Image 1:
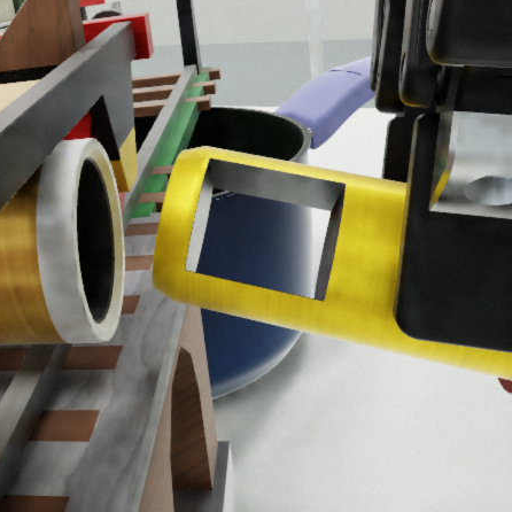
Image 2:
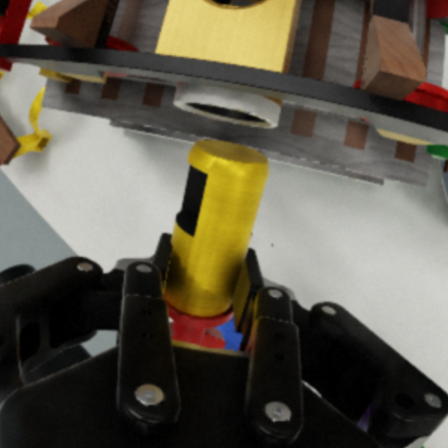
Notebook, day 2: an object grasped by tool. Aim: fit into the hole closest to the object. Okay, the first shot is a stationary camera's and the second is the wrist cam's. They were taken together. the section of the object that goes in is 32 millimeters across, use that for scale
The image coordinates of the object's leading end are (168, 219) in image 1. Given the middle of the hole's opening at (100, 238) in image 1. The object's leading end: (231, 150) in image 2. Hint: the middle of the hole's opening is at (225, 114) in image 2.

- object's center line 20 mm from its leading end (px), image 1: (267, 239)
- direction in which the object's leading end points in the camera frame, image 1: [-0.95, -0.19, 0.24]
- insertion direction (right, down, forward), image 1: [-0.96, 0.06, 0.27]
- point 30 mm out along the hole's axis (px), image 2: (208, 190)
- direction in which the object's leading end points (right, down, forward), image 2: [0.21, -0.92, -0.32]
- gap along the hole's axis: 1.3 cm
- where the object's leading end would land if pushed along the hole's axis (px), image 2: (239, 116)
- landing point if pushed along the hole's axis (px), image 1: (105, 222)
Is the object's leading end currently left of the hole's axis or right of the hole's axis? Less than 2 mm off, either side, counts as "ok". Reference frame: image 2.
right
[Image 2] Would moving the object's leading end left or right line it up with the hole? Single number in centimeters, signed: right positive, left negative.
-0.5
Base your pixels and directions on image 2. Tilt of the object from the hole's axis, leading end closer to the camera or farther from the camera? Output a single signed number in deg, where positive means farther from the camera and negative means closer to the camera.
-15
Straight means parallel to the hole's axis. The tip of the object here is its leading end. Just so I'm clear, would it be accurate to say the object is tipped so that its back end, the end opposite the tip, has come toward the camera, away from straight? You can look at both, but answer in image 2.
No
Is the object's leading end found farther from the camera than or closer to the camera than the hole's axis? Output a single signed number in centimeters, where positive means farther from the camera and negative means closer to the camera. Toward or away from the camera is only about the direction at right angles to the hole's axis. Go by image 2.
-0.2
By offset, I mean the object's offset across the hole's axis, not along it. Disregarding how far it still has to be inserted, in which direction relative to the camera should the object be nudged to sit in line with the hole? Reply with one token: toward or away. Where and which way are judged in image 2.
away
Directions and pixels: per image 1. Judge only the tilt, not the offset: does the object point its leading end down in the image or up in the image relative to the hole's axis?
up
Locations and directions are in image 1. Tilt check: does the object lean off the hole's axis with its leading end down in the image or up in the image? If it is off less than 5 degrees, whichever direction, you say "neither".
up
